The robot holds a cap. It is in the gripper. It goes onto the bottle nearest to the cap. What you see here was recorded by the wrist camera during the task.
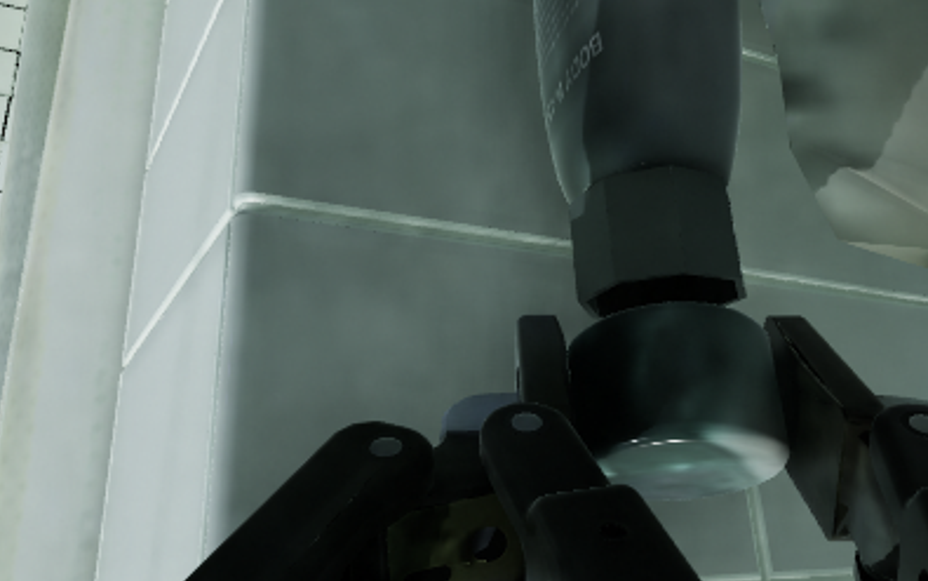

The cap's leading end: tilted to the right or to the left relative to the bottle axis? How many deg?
0 degrees
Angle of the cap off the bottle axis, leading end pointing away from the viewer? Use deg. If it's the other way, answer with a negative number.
10
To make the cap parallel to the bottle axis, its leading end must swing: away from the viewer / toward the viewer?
Toward
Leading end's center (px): x=664, y=343
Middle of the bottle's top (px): x=663, y=299
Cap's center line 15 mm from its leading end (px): x=674, y=424
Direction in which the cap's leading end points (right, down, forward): [0.00, -0.83, 0.55]
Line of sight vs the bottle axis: 74 degrees
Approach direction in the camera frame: [-0.05, -0.91, 0.41]
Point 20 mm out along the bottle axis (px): x=679, y=410
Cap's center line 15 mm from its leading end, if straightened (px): x=675, y=428
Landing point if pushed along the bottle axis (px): x=658, y=300
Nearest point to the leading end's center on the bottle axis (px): x=669, y=342
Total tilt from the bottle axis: 10 degrees
